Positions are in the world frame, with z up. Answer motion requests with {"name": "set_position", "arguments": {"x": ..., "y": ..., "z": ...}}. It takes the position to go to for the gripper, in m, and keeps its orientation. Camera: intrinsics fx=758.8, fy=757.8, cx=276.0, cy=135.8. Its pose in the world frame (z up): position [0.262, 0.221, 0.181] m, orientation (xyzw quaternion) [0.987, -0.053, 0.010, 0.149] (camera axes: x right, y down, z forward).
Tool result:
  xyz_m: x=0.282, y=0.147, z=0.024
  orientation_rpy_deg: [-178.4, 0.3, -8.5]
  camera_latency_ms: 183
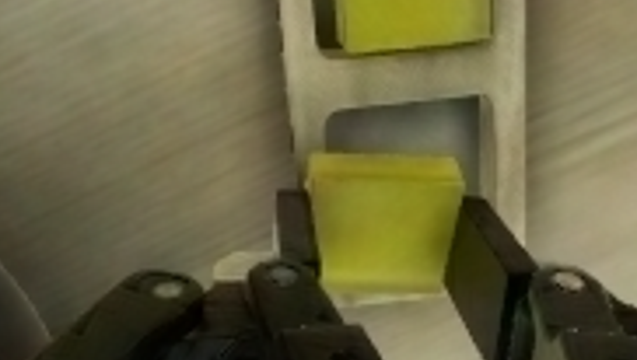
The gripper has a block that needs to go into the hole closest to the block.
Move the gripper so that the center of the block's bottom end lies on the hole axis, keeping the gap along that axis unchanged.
{"name": "set_position", "arguments": {"x": 0.292, "y": 0.151, "z": 0.024}}
